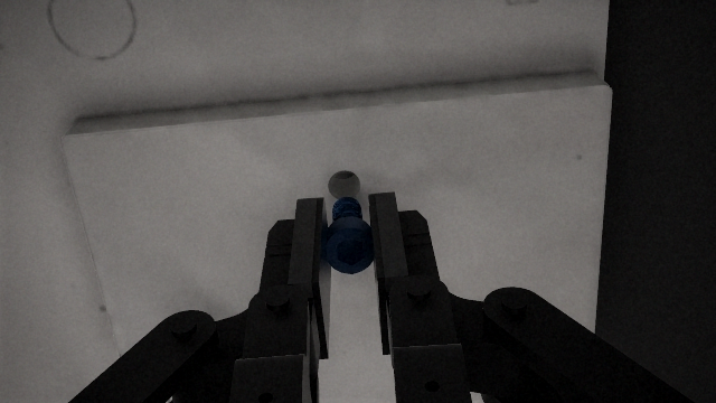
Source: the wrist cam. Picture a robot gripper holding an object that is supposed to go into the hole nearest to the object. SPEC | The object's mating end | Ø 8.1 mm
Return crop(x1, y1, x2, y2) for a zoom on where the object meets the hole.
crop(280, 150, 430, 300)
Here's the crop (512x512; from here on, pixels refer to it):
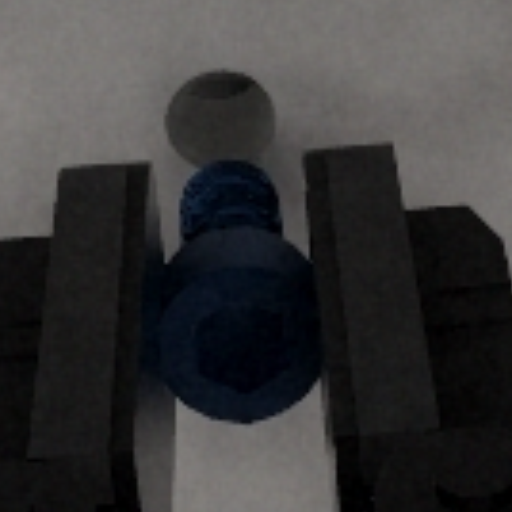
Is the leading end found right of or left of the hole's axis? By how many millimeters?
Right, 0.1 mm
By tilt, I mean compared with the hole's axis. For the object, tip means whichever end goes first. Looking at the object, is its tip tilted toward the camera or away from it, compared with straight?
away
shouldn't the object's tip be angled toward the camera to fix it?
yes
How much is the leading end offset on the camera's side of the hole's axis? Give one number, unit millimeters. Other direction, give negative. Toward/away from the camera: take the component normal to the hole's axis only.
-5.8
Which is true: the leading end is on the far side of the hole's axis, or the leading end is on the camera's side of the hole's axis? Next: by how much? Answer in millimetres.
Far side, 5.8 mm
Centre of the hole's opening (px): [221, 122]
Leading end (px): [229, 203]
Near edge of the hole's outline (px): [217, 72]
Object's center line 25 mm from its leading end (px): [240, 328]
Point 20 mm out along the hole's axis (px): [230, 233]
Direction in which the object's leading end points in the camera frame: [-0.05, -0.36, 0.93]
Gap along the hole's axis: 3.4 mm
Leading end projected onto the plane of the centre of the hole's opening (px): [227, 184]
